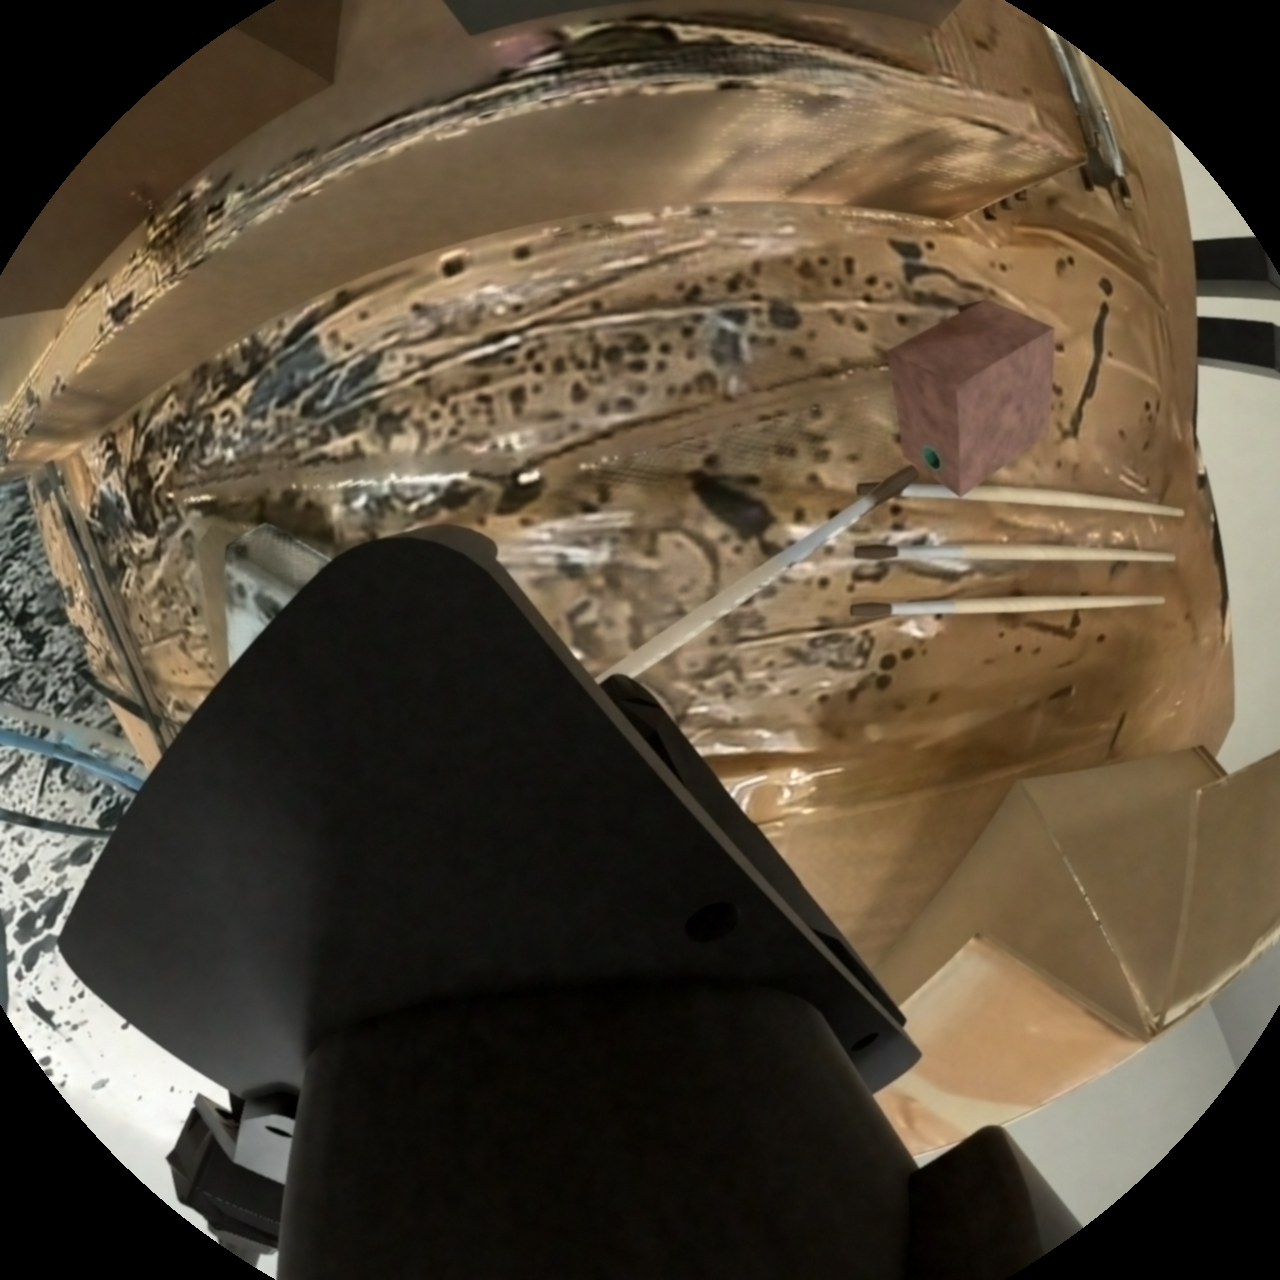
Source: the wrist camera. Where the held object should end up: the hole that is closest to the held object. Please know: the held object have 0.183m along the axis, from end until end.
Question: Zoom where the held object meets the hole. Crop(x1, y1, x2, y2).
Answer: crop(810, 340, 1000, 530)
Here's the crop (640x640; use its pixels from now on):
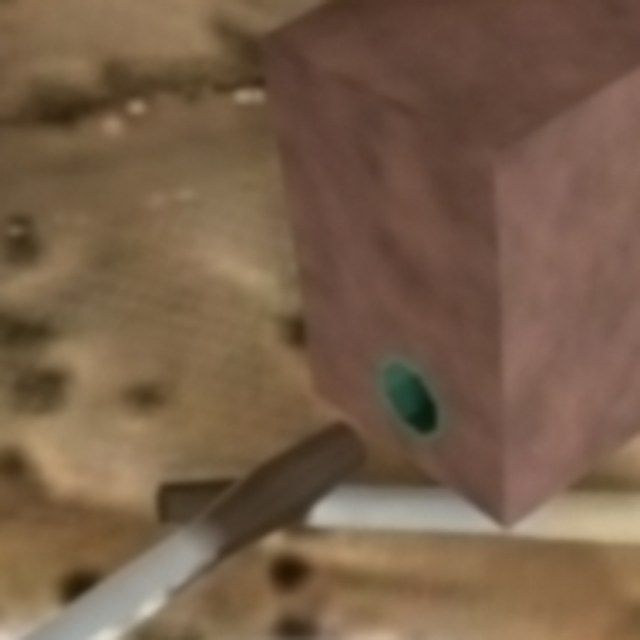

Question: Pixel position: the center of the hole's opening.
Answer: (410, 398)

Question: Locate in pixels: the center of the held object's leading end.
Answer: (349, 442)

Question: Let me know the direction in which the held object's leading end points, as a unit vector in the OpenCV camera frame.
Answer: [0.82, -0.56, -0.12]

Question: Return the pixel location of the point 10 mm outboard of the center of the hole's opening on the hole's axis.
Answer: (330, 452)

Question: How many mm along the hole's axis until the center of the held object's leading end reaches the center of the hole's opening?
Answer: 12.7 mm

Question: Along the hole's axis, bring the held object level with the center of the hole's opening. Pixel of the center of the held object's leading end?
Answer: (456, 370)

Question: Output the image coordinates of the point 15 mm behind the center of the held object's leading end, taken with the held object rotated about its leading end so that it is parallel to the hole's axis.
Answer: (211, 535)

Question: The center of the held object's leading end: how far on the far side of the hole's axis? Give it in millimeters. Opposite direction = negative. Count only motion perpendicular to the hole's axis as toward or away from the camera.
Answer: -8.9

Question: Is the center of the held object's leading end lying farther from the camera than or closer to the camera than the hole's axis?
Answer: Closer
